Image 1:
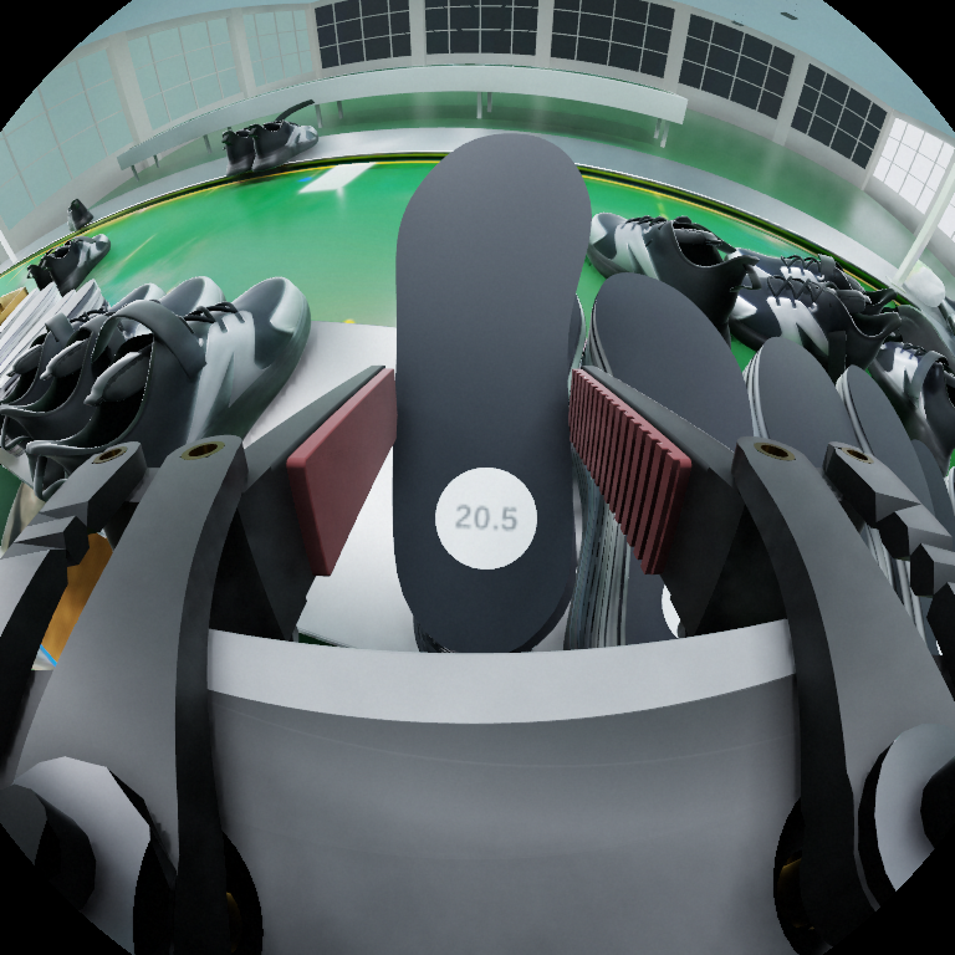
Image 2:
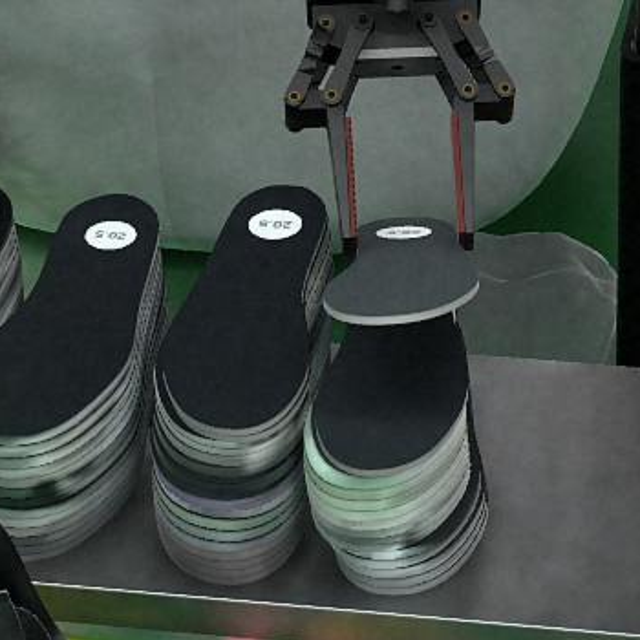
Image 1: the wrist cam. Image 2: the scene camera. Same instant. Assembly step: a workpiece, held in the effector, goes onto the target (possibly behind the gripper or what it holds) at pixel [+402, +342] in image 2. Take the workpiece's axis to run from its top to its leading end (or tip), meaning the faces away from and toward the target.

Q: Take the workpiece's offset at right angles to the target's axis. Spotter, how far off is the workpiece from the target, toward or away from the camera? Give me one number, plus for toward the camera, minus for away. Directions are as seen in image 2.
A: -5.3 mm
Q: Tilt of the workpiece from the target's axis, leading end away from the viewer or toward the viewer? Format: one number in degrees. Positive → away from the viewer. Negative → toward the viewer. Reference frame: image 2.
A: -19
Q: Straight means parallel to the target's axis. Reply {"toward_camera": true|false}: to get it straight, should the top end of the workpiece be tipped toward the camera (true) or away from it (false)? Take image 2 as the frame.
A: {"toward_camera": true}
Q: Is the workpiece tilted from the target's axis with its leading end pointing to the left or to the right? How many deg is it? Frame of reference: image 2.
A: Right, 1°
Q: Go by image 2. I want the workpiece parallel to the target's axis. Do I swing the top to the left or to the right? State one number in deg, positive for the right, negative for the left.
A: +1
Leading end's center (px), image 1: (482, 306)
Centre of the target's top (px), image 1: (495, 373)
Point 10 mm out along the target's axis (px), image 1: (496, 356)
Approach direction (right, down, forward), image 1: [-0.01, 0.50, 0.87]
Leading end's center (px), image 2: (411, 271)
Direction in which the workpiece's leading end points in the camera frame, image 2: [0.03, 0.97, 0.25]
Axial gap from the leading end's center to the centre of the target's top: 39.7 mm
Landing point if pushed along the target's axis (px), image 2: (413, 336)
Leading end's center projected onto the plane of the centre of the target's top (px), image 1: (481, 381)
